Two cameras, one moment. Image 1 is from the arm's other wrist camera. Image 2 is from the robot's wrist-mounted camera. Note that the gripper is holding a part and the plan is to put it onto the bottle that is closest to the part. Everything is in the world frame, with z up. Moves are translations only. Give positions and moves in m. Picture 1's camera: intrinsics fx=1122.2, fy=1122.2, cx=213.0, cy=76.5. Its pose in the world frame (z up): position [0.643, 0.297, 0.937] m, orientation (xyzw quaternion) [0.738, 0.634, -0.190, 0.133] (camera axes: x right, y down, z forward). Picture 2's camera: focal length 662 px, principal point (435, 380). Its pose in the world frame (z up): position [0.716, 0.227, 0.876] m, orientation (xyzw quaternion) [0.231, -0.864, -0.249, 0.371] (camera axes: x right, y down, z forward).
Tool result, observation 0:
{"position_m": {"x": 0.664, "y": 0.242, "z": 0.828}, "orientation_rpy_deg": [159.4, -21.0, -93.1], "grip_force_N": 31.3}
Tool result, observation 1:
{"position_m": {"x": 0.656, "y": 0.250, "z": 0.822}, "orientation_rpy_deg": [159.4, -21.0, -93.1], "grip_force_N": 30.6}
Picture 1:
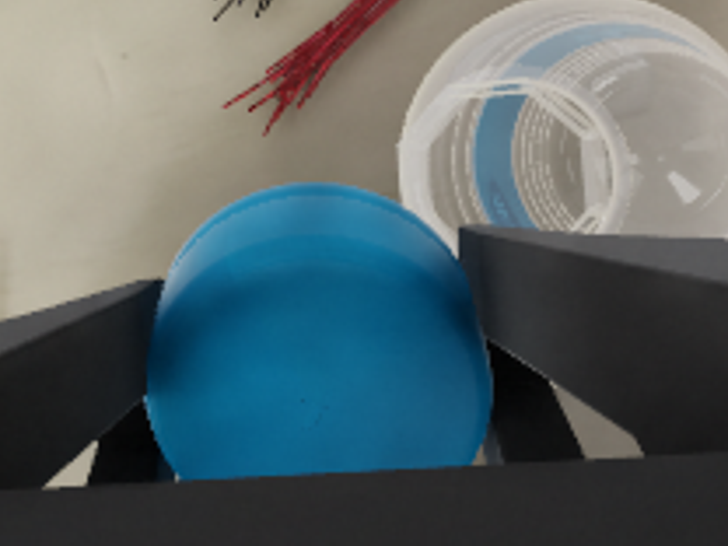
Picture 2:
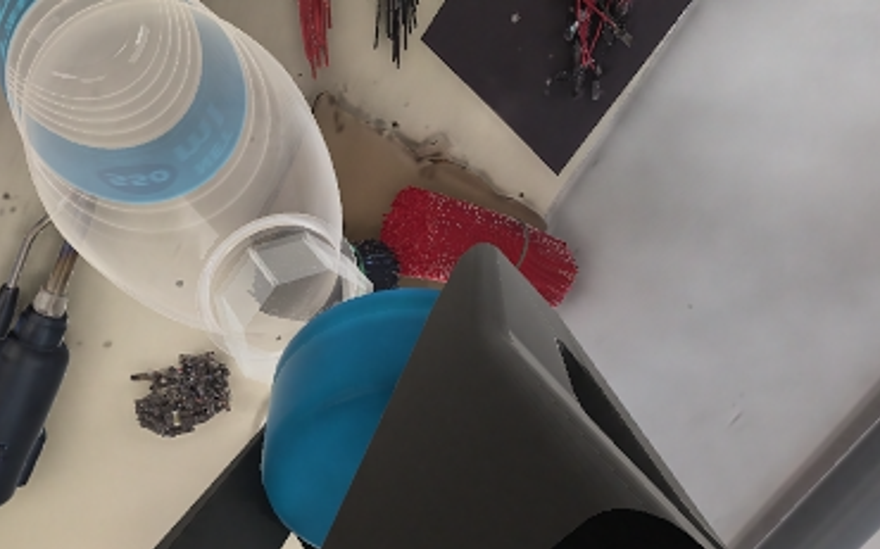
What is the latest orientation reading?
[159.4, -21.0, -93.1]
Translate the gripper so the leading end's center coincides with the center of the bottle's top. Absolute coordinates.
{"x": 0.643, "y": 0.262, "z": 0.784}
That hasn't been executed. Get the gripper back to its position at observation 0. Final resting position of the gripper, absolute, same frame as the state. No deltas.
{"x": 0.664, "y": 0.242, "z": 0.828}
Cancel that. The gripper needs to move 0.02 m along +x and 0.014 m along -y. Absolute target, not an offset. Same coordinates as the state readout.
{"x": 0.676, "y": 0.236, "z": 0.822}
